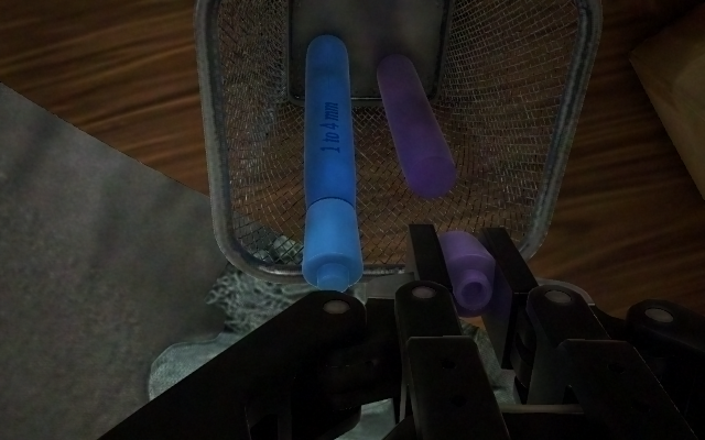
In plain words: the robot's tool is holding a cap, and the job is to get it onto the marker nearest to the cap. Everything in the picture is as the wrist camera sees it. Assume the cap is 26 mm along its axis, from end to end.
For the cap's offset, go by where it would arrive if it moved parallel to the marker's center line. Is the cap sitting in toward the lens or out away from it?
out
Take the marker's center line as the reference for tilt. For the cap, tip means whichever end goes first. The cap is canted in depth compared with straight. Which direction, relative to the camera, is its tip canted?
Away from the camera
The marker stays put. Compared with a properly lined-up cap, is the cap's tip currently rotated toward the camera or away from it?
The tip is rotated 17.0° away from the camera.
